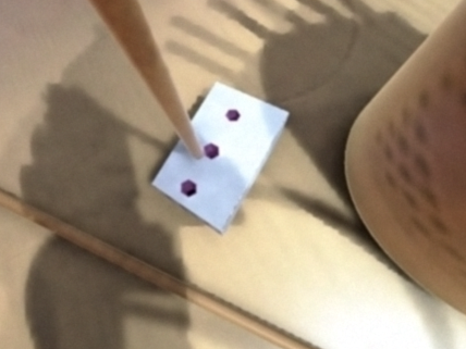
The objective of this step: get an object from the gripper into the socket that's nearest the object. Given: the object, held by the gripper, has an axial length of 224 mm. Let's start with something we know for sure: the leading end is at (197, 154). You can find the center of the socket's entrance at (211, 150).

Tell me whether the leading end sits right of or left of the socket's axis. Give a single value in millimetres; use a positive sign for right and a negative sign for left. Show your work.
Leading end at (197, 154), socket at (211, 150)
Gap along the axis ≈ 9.5 mm
Pushed straight in, it lands at (199, 159)
Its miss has a component of 12.9 px left
Scale that way ≈ 2.52 px/mm
Offset = 12.9 / 2.52 = 5.1 mm
Answer: -5.1
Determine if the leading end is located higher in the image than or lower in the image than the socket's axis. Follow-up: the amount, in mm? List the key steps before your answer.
Leading end at (197, 154), socket at (211, 150)
Gap along the axis ≈ 9.5 mm
Pushed straight in, it lands at (199, 159)
Its miss has a component of 7.9 px down in the image
Scale that way ≈ 2.39 px/mm
Offset = 7.9 / 2.39 = 3.3 mm
Answer: 3.3 mm lower
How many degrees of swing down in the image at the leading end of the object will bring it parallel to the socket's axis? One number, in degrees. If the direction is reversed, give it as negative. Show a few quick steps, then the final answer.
Leading end at (197, 154)
50 mm back along its center line: (177, 115)
If it were straight, that would be at (182, 106)
The difference has a component of 8.9 px down in the image
At about 3.48 px/mm, that's 8.9 / 3.48 = 2.6 mm
Its rear end leans asin(2.6 / 50) = 3° that way, so its leading end points up in the image
Answer: +3
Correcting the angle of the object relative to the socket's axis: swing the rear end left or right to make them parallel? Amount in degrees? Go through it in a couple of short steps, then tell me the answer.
Leading end at (197, 154)
50 mm back along its center line: (177, 115)
If it were straight, that would be at (182, 106)
The difference has a component of 6.0 px left
At about 3.86 px/mm, that's 6.0 / 3.86 = 1.6 mm
Its rear end leans asin(1.6 / 50) = 2° that way, so its leading end points right
Answer: 2 degrees right
